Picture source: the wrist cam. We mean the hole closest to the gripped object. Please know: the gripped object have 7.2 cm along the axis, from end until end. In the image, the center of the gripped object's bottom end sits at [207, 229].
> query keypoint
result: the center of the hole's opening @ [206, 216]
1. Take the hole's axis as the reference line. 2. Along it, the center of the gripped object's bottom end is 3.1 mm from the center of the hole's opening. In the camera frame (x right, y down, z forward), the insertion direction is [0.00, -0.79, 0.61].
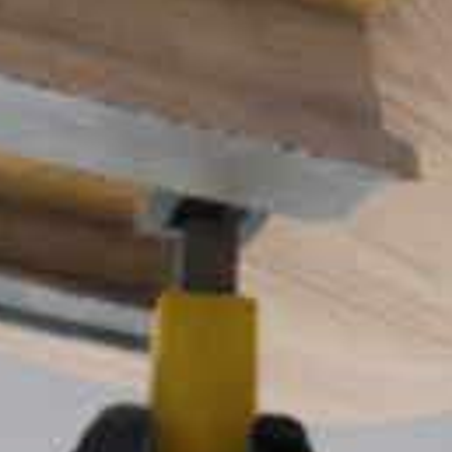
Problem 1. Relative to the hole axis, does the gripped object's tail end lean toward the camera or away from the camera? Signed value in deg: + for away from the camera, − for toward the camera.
-0.1
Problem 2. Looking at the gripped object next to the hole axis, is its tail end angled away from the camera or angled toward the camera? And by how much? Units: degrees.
toward, 0.1 degrees
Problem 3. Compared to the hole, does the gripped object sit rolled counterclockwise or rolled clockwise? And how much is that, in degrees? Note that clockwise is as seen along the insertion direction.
Unclear from this view: somewhere between 17.0 degrees clockwise and 15.0 degrees counterclockwise. I'd look again from closer, or from another side.
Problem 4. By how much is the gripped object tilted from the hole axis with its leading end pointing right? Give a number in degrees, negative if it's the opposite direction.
1.2
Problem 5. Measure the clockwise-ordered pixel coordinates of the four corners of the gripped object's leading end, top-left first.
[187, 216], [235, 222], [226, 242], [180, 237]
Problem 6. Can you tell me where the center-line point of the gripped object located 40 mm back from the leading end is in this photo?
[199, 405]
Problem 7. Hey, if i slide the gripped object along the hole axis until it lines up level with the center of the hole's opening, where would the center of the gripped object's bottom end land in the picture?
[207, 217]
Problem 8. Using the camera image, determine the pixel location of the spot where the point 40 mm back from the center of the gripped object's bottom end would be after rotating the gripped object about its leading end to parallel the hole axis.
[203, 405]
